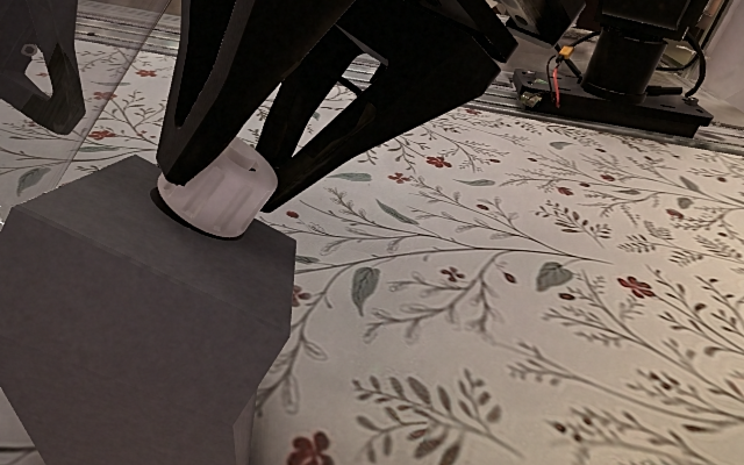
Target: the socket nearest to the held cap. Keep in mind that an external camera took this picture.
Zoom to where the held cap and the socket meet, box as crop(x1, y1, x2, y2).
crop(120, 120, 300, 300)
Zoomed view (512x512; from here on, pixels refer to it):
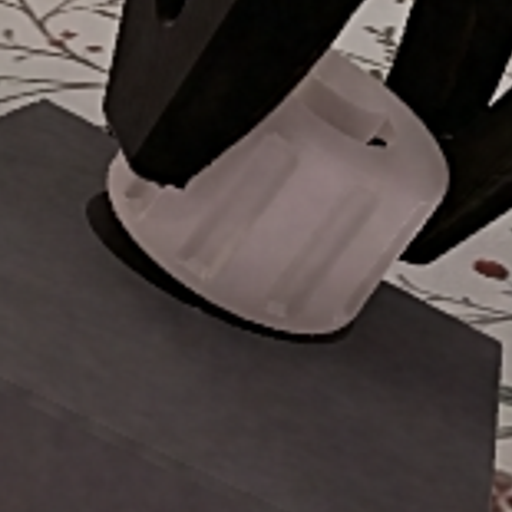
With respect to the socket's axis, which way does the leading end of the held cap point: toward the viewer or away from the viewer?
away
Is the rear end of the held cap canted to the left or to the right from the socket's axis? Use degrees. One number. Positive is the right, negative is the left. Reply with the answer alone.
5.9
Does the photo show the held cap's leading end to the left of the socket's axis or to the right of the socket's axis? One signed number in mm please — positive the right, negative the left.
0
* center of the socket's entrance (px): (226, 265)
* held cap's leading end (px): (239, 238)
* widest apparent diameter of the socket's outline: 293 px
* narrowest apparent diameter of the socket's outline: 96 px
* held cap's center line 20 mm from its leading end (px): (345, 92)
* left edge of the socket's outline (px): (90, 198)
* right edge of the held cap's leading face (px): (356, 311)
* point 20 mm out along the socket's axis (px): (316, 102)
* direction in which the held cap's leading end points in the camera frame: [-0.64, 0.71, 0.30]
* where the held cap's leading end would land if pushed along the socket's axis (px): (225, 264)
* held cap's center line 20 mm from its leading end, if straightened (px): (330, 74)
